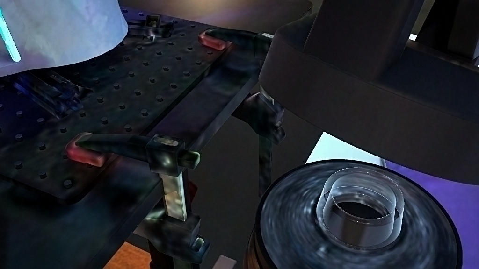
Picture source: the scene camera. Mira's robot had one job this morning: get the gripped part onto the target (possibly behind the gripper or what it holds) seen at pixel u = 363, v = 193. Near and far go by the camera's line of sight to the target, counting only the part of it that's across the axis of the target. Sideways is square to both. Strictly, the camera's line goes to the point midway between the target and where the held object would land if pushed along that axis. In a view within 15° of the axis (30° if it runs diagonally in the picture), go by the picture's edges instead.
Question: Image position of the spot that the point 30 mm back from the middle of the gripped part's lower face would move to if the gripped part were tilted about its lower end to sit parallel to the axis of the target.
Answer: (396, 28)
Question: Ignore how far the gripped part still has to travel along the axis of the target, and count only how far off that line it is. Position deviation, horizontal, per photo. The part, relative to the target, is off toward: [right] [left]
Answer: Left
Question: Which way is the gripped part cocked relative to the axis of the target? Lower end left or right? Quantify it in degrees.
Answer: Left, 10.9°
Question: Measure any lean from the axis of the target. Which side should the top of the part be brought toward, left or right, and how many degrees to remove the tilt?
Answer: Left, 10.9°
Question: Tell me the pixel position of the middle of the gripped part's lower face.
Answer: (374, 119)
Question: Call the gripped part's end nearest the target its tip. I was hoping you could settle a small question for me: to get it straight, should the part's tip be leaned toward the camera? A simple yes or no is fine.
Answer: No
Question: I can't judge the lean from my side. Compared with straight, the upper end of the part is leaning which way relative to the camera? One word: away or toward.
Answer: away
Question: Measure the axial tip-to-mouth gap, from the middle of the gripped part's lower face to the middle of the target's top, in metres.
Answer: 0.0342 m
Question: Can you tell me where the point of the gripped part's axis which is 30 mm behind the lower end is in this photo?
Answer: (419, 24)
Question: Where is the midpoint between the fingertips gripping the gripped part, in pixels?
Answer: (431, 29)
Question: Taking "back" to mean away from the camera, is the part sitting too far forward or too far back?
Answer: too far forward
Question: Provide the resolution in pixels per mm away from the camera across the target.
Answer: 2.0
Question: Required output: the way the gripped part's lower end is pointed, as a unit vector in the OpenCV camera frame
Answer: [-0.32, 0.89, 0.33]
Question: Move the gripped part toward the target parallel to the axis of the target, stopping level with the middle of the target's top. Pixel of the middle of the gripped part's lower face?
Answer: (356, 197)
